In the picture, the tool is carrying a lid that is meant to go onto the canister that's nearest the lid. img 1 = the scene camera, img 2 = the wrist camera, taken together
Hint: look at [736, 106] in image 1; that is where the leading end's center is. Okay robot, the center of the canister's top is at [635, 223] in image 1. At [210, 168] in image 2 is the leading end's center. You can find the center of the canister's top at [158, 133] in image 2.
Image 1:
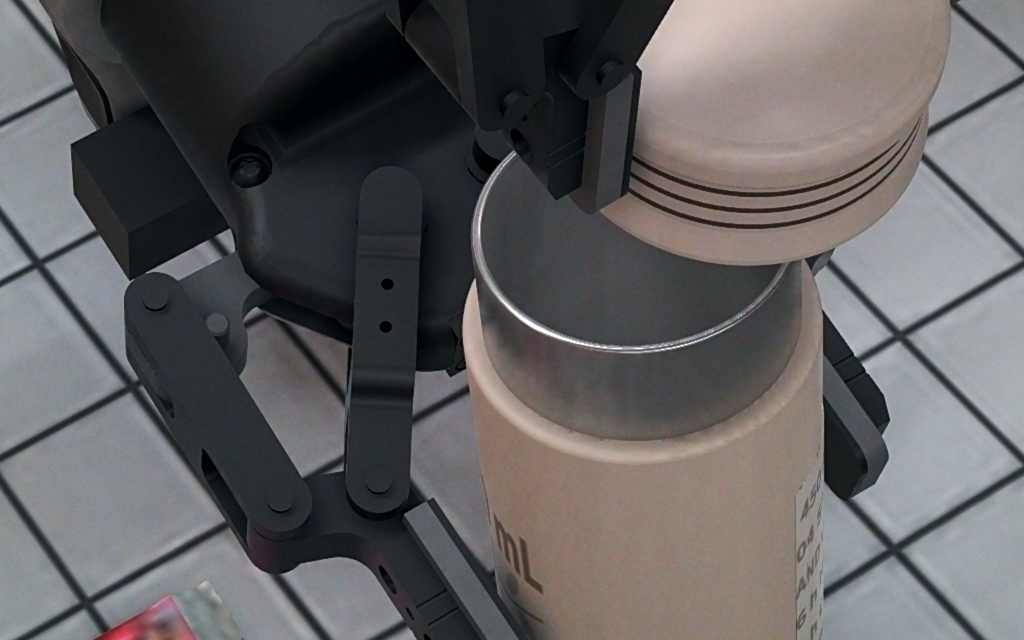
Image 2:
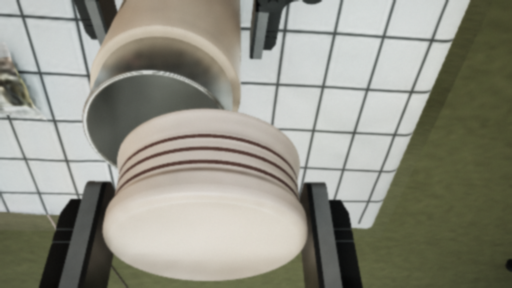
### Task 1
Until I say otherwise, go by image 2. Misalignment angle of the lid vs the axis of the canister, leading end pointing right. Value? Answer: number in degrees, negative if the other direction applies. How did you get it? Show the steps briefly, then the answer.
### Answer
Leading end at [210, 168]
30 mm back along its center line: [207, 245]
If it were straight, that would be at [205, 237]
The difference has a component of 3.3 px right
At about 3.18 px/mm, that's 3.3 / 3.18 = 1.0 mm
Its tail end leans asin(1.0 / 30) = 2° that way, so its leading end points left
Final answer: -2
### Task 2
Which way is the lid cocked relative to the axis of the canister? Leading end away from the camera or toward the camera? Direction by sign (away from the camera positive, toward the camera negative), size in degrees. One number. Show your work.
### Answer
If it were straight, the lid would be seen about 46° from end-on
It's seen about 55° from end-on
Its tail end leans 55 - 46 = 9° away from the camera, so its leading end points toward the camera
Final answer: -9
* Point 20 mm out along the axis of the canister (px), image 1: [629, 144]
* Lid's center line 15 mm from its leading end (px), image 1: [744, 53]
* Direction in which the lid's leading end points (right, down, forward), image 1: [-0.03, 0.52, 0.85]
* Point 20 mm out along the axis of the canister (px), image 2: [150, 170]
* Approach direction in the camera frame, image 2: [-0.03, -0.67, 0.74]
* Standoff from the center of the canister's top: 16.8 mm
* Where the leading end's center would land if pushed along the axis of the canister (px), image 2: [212, 137]
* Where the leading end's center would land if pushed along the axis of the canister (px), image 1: [738, 173]
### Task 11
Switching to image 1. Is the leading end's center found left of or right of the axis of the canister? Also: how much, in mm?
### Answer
Right, 18.1 mm
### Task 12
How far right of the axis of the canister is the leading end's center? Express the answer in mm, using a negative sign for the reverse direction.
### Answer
18.1
